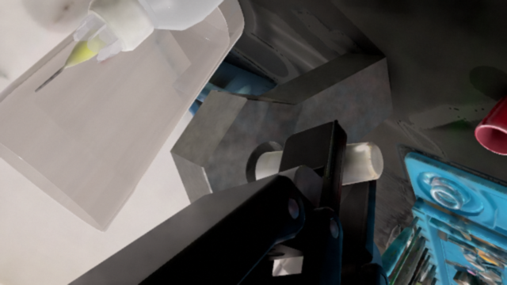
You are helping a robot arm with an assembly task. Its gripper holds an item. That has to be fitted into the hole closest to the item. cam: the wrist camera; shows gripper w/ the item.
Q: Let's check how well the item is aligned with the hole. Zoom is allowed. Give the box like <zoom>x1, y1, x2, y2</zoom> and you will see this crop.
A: <zoom>200, 45, 440, 285</zoom>
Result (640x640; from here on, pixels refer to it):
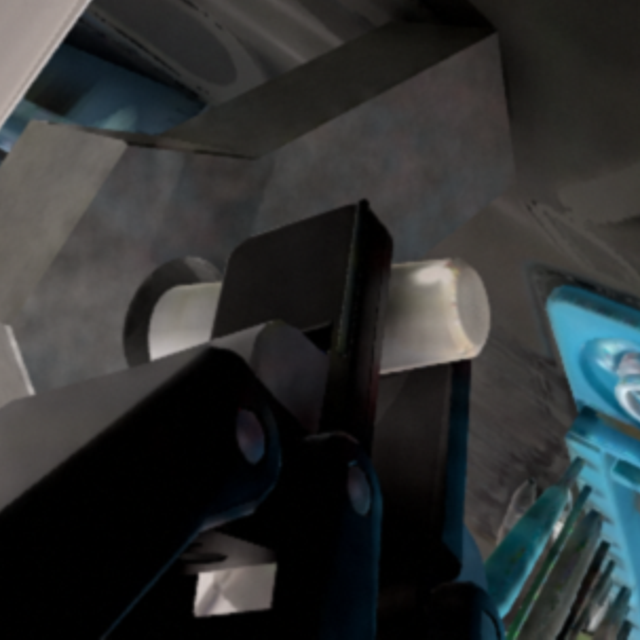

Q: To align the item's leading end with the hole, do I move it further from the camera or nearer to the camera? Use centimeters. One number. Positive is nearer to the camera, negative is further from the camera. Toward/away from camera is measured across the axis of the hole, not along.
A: -0.1

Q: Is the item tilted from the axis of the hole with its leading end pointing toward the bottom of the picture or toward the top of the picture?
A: Down

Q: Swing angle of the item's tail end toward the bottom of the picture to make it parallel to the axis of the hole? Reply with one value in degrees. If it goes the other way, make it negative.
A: 24

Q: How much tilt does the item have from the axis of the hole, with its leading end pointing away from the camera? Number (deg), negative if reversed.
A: -6

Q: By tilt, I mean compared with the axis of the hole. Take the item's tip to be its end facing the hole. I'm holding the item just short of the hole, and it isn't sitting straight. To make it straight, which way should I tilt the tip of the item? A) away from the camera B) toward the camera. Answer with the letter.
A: A

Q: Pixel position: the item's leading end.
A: (185, 346)

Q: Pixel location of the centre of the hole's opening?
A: (179, 325)

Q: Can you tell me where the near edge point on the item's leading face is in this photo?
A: (146, 328)

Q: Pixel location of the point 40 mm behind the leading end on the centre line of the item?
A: (438, 311)

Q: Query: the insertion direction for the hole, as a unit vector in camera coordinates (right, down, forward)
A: [-0.60, -0.21, 0.77]

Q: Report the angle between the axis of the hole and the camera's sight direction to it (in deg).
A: 43°

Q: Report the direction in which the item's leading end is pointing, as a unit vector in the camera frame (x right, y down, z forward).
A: [-0.77, 0.16, 0.62]

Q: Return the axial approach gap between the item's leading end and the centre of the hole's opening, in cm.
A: 0.4 cm

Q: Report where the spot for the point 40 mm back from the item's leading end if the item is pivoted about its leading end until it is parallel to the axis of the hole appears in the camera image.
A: (395, 437)

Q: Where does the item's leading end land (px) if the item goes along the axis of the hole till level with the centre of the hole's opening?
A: (167, 339)

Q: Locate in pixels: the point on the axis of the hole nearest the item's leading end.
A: (197, 332)
